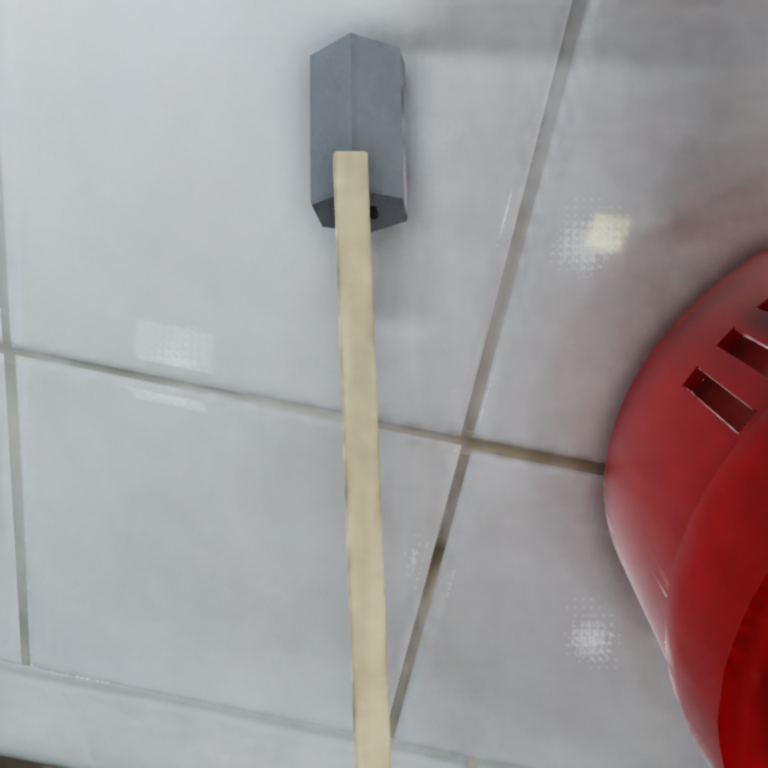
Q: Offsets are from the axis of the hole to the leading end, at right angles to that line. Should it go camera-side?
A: No.
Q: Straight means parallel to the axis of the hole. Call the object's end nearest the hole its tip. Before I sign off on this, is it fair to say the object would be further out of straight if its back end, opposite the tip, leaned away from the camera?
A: Yes
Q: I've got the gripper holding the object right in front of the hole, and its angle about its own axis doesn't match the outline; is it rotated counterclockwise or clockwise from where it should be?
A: It's rotated 12.8° clockwise from where it should be.
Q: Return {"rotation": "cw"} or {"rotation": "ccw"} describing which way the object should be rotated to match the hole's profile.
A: {"rotation": "ccw"}
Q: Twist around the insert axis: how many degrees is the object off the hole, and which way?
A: 12.8°, clockwise
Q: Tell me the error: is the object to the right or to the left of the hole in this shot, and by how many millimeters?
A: To the left, 1.4 millimeters
